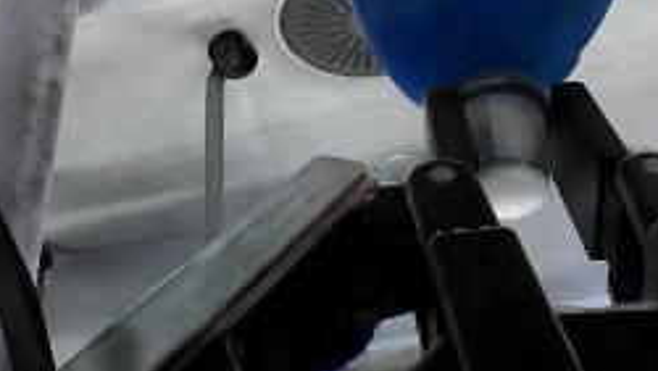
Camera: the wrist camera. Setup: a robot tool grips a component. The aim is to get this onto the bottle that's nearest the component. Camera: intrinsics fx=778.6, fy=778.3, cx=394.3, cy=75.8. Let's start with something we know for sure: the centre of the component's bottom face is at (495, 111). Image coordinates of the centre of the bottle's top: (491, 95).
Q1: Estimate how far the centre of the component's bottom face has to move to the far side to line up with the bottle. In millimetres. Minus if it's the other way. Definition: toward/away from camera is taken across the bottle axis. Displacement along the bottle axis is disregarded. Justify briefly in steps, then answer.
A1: Leading end at (495, 111), bottle at (491, 95)
Gap along the axis ≈ 4.9 mm
Pushed straight on, it lands at (491, 94)
Its miss has a component of 1.3 px to the near side
Scale that way ≈ 2.41 px/mm
Offset = 1.3 / 2.41 = 0.5 mm
Answer: 0.5
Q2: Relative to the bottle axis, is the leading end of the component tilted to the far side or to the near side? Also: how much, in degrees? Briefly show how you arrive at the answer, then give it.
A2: If it were straight, the component would be seen about 57° from end-on
It's seen about 45° from end-on
Its back end leans 57 - 45 = 12° to the near side, so its leading end points to the far side
Answer: 12 deg to the far side
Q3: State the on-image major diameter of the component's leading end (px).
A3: 114
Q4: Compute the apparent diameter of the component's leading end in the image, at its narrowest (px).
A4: 81
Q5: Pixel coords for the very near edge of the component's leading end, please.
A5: (487, 69)
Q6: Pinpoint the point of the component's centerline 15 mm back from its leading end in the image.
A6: (501, 160)
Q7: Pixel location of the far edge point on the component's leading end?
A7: (503, 149)
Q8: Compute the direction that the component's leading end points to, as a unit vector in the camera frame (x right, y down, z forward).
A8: [0.01, -0.67, 0.75]
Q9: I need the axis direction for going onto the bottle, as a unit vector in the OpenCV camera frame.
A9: [-0.11, -0.79, 0.60]
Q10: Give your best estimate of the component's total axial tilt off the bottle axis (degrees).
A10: 13
